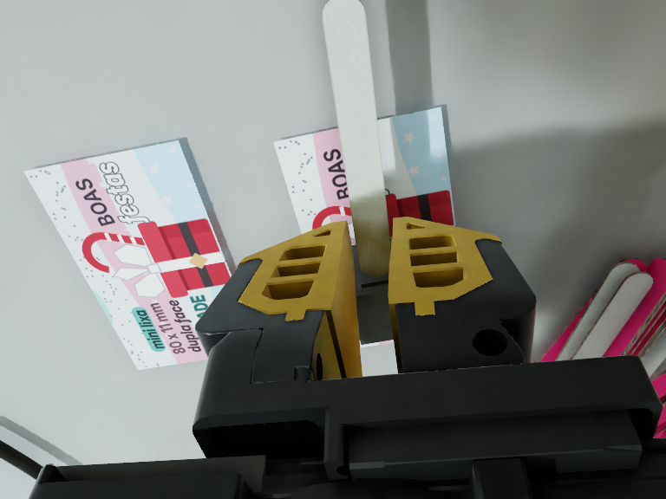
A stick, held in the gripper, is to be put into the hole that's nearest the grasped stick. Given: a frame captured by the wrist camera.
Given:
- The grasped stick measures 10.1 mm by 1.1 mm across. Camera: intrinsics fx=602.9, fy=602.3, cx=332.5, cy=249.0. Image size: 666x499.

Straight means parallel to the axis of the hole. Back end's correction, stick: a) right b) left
b

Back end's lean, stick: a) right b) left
a

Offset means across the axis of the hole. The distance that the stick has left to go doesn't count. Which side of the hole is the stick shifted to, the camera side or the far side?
The far side, 2.3 mm.
